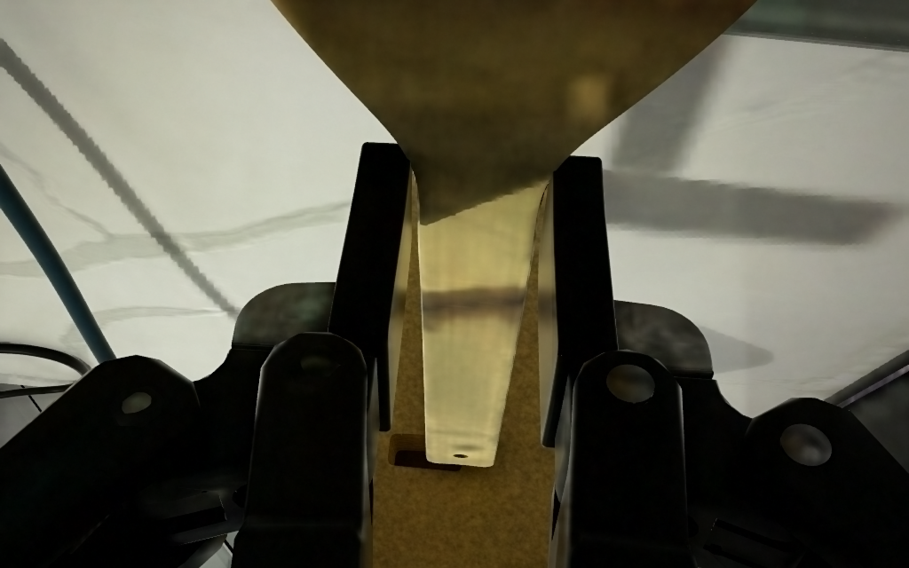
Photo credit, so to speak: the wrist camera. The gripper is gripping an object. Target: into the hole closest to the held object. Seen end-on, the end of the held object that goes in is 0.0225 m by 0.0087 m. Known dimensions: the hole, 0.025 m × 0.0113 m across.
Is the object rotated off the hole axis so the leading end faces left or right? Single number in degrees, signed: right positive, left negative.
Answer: 0
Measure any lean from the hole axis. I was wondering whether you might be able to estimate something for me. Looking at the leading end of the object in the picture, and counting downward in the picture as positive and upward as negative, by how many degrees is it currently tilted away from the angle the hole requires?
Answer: +4°
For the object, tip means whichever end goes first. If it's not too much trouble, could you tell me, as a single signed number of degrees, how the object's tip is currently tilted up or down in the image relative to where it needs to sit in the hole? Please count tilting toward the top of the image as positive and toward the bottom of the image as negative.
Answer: -4°
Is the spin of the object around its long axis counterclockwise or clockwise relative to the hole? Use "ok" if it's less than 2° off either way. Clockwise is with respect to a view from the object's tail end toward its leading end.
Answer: ok
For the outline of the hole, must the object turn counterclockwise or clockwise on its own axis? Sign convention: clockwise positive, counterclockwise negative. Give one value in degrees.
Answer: 1
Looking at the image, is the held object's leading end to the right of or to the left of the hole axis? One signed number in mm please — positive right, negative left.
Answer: 12
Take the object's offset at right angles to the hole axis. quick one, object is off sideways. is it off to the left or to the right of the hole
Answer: to the right
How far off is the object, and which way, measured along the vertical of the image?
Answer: 1 mm toward the bottom
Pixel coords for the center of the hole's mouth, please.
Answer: (425, 451)
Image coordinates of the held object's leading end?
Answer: (460, 453)
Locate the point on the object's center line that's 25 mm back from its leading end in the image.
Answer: (462, 435)
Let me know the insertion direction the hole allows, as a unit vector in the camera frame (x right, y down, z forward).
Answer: [-0.01, 0.32, 0.95]
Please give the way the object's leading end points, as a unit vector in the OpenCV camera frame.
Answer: [-0.01, 0.40, 0.92]
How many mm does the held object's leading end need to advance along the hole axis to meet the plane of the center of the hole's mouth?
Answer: Hard to tell from nearly end-on: about 0 to 27 mm. A look from the side would help.
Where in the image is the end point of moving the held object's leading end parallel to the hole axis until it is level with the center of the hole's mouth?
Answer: (460, 455)
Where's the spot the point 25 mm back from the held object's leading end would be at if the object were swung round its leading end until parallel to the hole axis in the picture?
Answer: (461, 441)
